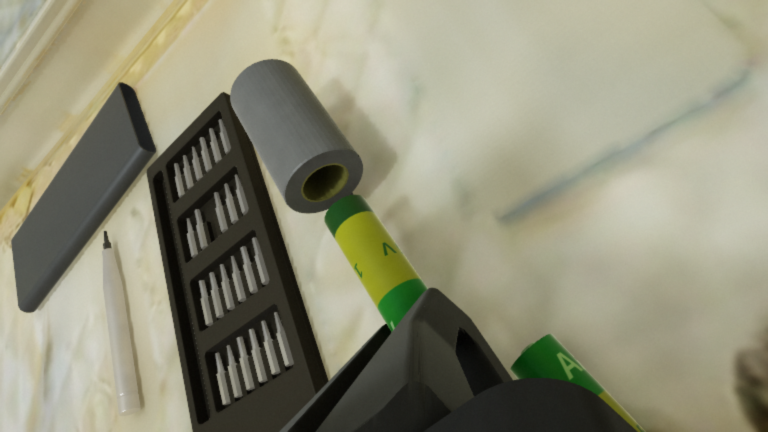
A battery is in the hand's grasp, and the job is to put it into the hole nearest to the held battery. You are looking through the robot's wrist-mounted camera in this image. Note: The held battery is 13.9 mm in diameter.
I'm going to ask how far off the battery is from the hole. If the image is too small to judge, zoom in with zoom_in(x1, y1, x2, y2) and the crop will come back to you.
zoom_in(250, 120, 470, 340)
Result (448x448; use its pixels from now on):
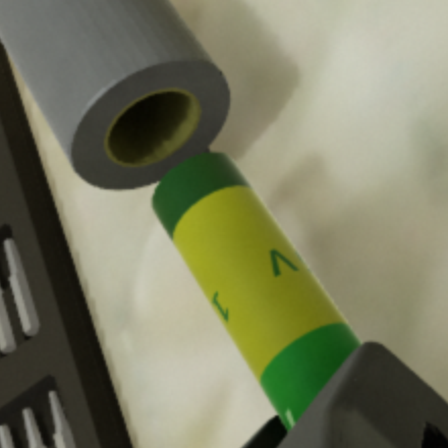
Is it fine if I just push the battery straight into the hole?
Yes. It's lined up and straight, so slide it straight in.
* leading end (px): (193, 185)
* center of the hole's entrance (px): (153, 128)
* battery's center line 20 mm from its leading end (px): (260, 287)
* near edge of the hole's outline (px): (136, 102)
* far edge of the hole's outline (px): (169, 153)
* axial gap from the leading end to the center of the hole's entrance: 12.5 mm
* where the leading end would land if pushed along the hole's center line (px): (156, 127)
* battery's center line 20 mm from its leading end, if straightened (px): (260, 288)
